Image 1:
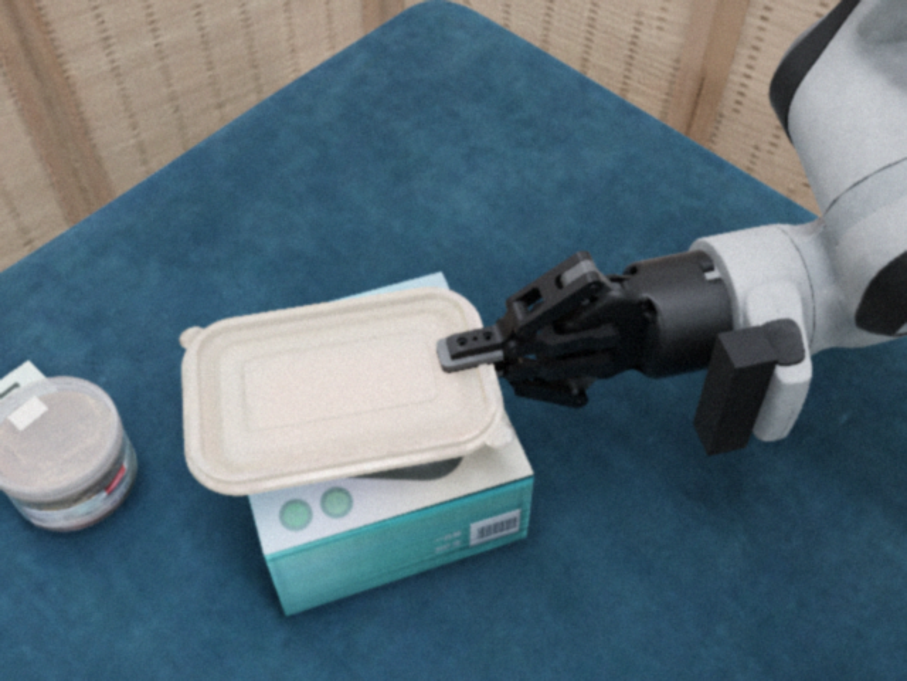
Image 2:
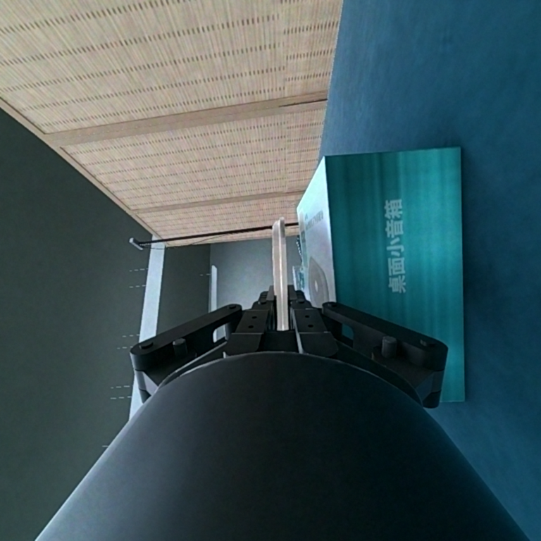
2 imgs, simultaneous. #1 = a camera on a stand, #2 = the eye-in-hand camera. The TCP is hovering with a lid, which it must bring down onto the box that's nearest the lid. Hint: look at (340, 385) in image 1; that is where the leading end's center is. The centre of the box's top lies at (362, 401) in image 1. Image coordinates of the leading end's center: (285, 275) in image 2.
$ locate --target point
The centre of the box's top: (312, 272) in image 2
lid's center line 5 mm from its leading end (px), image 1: (339, 380)
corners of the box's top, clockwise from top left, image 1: (203, 334), (442, 270), (534, 473), (265, 560)
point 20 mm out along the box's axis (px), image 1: (360, 384)
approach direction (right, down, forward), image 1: [-0.03, 0.57, 0.82]
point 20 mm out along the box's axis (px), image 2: (293, 274)
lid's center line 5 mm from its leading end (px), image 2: (280, 276)
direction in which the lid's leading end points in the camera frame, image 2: [1.00, -0.04, -0.06]
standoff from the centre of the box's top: 29.1 mm
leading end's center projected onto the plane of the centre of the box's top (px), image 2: (310, 273)
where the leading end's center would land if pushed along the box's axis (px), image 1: (343, 410)

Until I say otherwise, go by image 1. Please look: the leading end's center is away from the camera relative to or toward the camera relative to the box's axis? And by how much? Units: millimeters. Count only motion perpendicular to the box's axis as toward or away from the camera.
4.8 mm toward

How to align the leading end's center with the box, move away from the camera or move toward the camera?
away

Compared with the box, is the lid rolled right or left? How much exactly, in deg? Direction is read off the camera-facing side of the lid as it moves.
8.9 degrees left

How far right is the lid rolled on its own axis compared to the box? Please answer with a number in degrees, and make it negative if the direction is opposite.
-8.9

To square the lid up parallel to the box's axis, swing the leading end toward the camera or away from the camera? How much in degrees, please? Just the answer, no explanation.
3.7 degrees away

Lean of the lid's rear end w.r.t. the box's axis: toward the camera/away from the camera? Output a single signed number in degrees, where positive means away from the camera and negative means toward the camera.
+3.7

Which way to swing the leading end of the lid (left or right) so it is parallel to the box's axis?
left

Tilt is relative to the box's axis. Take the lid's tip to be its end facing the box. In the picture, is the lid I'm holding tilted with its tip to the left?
No

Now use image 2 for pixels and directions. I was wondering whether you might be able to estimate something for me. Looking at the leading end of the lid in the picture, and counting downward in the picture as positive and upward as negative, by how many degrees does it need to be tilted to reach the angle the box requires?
-4.2°

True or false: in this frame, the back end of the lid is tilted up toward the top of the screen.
True
